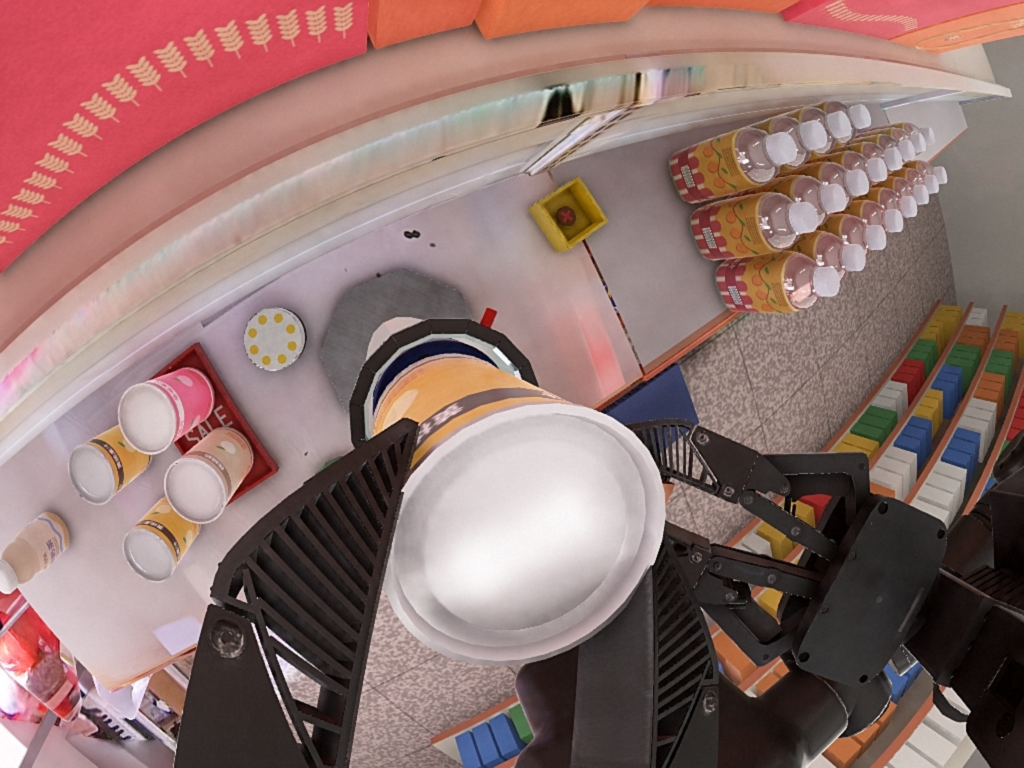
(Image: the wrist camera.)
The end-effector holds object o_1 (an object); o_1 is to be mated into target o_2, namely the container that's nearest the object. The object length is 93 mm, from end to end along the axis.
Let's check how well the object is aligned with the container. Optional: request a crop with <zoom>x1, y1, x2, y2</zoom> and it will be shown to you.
<zoom>230, 270, 610, 650</zoom>
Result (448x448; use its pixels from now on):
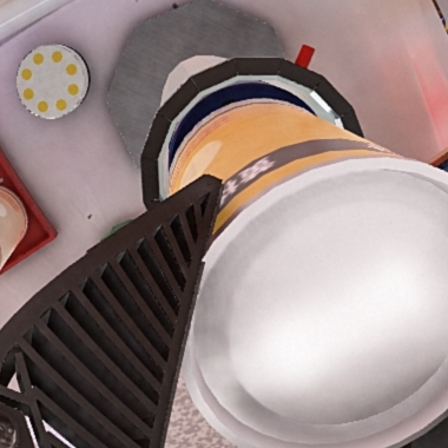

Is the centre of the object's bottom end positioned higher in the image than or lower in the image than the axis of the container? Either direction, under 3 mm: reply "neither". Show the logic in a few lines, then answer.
Leading end at (260,191), container at (259,175)
Gap along the axis ≈ 3.5 mm
Pushed straight in, it lands at (258,188)
Its miss has a component of 13.8 px toward the bottom of the picture
Scale that way ≈ 2.91 px/mm
Offset = 13.8 / 2.91 = 4.7 mm
So: lower

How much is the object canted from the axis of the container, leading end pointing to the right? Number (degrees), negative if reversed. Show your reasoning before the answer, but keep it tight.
Leading end at (260,191)
50 mm back along its center line: (298,246)
If it were straight, that would be at (296,246)
The difference has a component of 2.5 px to the right
At about 4.07 px/mm, that's 2.5 / 4.07 = 0.6 mm
Its back end leans asin(0.6 / 50) = 1° that way, so its leading end points to the left
So: -1

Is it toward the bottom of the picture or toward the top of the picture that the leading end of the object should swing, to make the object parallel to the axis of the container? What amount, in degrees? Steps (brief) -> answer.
Leading end at (260,191)
50 mm back along its center line: (298,246)
If it were straight, that would be at (296,246)
The difference has a component of 0.6 px toward the bottom of the picture
At about 3.85 px/mm, that's 0.6 / 3.85 = 0.2 mm
Its back end leans asin(0.2 / 50) = 0° that way
So: 0°
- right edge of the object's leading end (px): (348,184)
